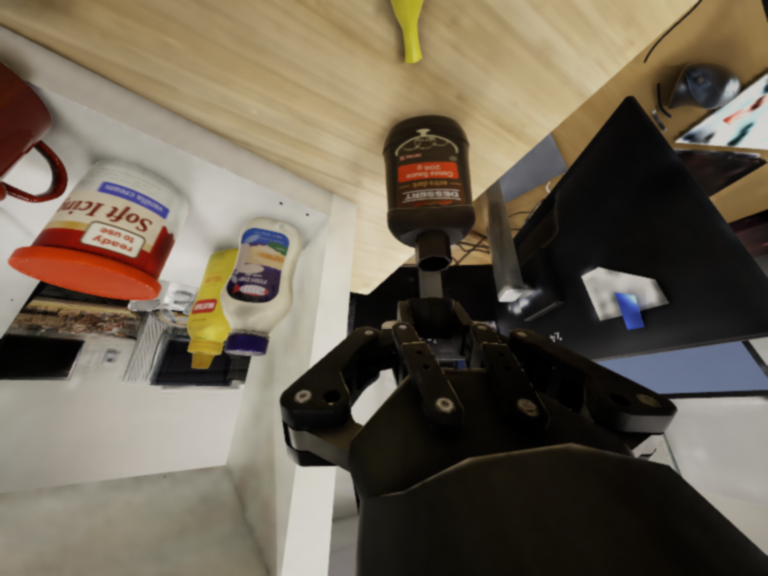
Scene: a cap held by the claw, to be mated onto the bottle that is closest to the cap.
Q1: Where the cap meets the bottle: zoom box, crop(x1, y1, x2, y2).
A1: crop(380, 230, 510, 360)
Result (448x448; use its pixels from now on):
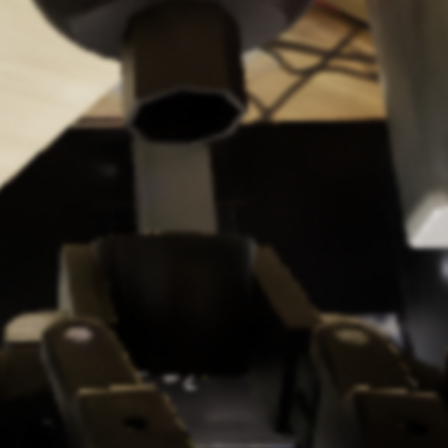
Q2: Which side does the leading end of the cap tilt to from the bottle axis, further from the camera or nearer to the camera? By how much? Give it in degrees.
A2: 14° nearer
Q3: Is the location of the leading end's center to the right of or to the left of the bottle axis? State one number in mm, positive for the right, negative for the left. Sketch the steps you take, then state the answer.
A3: Leading end at x=171, y=242, bottle at x=185, y=118
Gap along the axis ≈ 28.1 mm
Pushed straight on, it lands at x=163, y=121
Its miss has a component of 21.6 px to the left
Scale that way ≈ 4.73 px/mm
Offset = 21.6 / 4.73 = 4.6 mm
So: -4.6
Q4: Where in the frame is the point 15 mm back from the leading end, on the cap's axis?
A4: x=173, y=317
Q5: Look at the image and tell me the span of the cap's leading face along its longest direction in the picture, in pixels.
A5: 161
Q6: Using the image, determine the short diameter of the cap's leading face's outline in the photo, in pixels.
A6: 20
